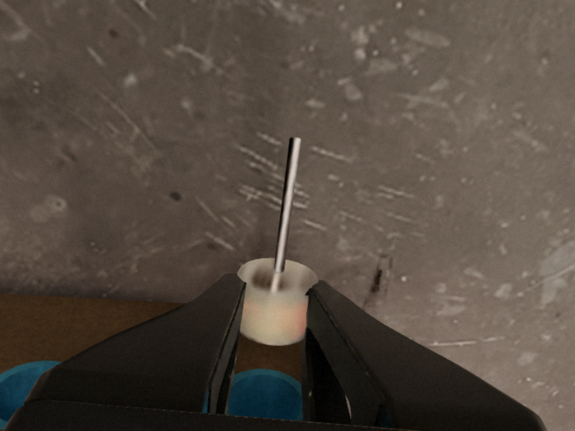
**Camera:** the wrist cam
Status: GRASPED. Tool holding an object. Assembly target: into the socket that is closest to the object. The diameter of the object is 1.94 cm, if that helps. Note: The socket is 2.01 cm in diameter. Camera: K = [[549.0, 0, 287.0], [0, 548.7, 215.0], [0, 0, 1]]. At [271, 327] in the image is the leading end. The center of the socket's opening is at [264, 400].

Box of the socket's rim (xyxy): [227, 374, 302, 429]
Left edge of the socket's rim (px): [227, 395]
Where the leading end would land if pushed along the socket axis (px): [262, 404]
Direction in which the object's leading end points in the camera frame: [-0.12, 0.95, 0.30]
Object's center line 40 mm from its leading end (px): [291, 169]
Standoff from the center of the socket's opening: 25.0 mm

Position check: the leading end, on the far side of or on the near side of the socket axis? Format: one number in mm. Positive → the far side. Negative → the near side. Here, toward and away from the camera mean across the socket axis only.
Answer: -1.7

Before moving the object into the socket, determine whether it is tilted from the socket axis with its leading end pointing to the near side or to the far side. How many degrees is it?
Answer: Near side, 7°

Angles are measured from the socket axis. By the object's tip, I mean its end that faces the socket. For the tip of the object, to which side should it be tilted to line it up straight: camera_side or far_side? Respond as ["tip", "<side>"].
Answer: ["tip", "far_side"]
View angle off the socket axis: 47°
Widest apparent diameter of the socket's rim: 76 px
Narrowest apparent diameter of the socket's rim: 55 px
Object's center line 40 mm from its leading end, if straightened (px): [290, 175]
